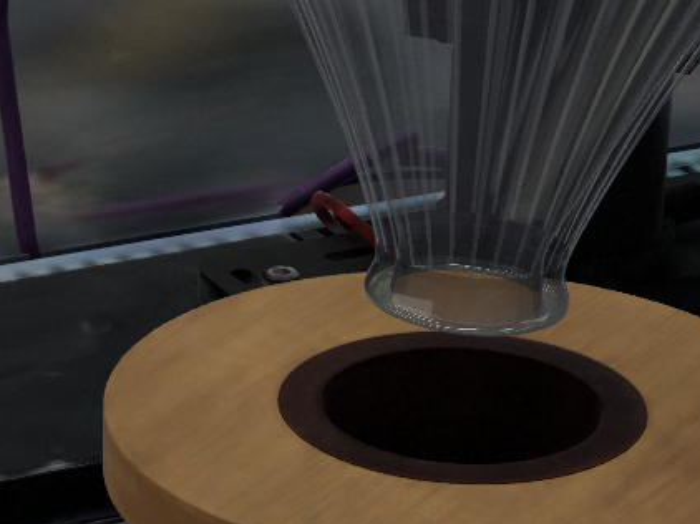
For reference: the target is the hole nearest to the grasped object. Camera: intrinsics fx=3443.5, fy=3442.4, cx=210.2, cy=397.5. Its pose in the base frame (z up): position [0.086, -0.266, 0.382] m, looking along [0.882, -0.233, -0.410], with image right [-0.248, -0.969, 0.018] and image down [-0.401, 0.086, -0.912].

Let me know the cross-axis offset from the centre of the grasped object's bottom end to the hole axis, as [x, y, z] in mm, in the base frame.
[4.8, -2.0, 0.0]

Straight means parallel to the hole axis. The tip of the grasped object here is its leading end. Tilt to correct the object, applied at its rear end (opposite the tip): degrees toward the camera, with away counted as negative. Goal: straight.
2°

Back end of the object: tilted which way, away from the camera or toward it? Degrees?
Away from the camera, 2°
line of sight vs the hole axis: 66°
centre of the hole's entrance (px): (462, 403)
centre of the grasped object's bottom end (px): (465, 300)
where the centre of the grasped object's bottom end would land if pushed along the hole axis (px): (459, 415)

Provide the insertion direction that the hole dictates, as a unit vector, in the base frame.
[0.00, 0.00, -1.00]

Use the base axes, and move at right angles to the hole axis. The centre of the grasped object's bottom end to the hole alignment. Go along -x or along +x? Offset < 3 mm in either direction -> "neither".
+x

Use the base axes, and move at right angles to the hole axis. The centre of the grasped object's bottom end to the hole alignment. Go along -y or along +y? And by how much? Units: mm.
-y, 2.0 mm
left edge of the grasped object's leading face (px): (363, 289)
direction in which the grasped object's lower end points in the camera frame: [-0.08, 0.92, 0.38]
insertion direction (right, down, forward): [-0.02, 0.91, 0.41]

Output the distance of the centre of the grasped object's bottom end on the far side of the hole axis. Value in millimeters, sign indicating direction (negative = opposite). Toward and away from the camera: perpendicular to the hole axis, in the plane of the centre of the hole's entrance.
-5.2

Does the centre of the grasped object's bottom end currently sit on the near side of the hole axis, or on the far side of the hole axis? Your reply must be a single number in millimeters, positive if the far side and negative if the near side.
-5.2

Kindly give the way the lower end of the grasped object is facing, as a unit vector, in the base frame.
[-0.01, 0.07, -1.00]

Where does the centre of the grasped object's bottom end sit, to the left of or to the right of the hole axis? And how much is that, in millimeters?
left, 0.3 mm
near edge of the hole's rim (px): (459, 462)
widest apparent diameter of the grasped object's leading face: 206 px
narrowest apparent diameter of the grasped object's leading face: 72 px

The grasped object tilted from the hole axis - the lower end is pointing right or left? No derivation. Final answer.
left

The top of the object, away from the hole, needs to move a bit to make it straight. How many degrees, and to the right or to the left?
3° to the left
